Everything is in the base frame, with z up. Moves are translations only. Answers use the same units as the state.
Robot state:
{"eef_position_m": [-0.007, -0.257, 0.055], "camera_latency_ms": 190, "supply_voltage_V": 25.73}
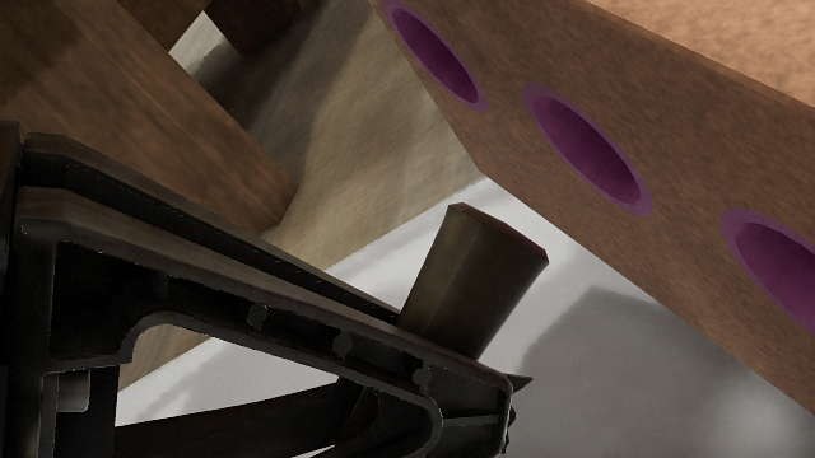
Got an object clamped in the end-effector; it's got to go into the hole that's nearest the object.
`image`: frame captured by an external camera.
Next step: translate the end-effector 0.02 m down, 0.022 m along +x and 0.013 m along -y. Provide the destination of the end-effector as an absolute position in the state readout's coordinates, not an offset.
[0.015, -0.270, 0.035]
